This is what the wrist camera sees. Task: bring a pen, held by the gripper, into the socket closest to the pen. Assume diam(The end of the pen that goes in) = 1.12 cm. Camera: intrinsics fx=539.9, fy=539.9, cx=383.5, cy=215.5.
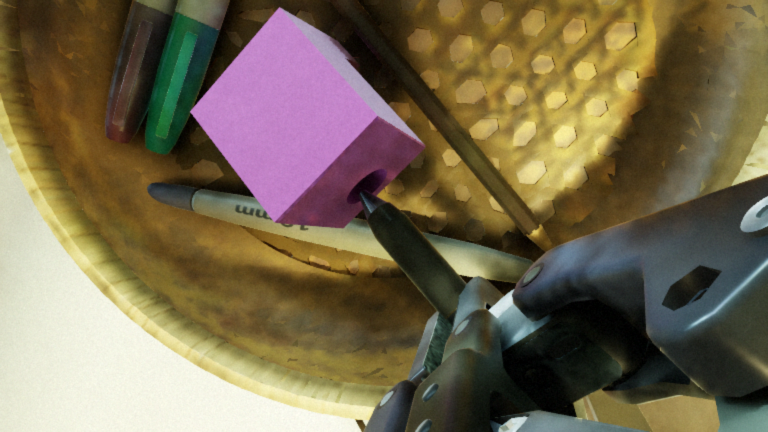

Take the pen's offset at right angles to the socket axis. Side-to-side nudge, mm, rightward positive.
2.4 mm
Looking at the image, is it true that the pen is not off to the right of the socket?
Yes
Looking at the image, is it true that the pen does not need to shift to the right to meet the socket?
No
